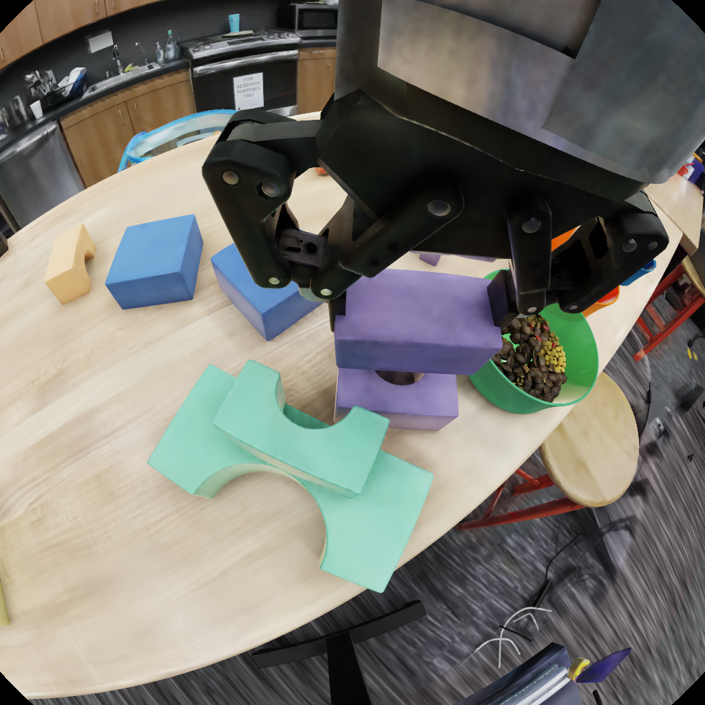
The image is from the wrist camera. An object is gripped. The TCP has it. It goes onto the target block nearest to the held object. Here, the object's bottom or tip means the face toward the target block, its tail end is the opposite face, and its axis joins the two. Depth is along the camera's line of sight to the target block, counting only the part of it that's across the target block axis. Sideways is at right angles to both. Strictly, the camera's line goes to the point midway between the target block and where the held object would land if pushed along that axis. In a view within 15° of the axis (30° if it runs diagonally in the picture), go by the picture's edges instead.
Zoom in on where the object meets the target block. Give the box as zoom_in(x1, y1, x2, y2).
zoom_in(250, 260, 520, 530)
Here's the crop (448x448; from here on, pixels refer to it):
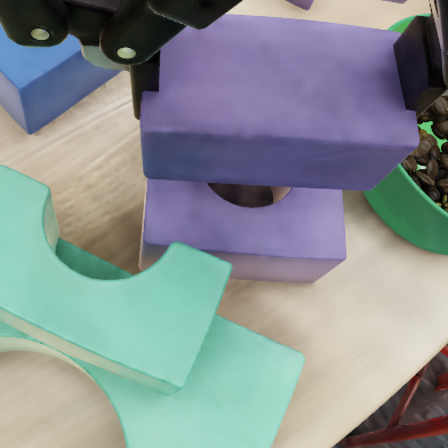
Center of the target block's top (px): [249, 160]
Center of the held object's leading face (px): [261, 131]
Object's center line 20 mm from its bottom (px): [274, 103]
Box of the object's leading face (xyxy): [142, 74, 373, 192]
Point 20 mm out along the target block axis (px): [261, 133]
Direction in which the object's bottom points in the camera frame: [-0.04, 0.39, 0.92]
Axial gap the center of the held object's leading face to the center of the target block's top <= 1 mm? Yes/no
No
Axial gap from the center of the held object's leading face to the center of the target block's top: 30 mm
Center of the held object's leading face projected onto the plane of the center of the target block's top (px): [243, 172]
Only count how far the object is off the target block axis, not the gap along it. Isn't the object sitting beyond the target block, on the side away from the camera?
No
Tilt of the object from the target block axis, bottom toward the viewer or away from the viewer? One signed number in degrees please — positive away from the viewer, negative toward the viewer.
6
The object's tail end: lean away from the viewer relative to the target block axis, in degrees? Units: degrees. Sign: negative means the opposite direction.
-6
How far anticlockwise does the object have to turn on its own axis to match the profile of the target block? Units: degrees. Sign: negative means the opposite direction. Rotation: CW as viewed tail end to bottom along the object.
-2
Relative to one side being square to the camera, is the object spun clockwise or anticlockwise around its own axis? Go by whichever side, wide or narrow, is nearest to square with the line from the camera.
Anticlockwise
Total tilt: 6°
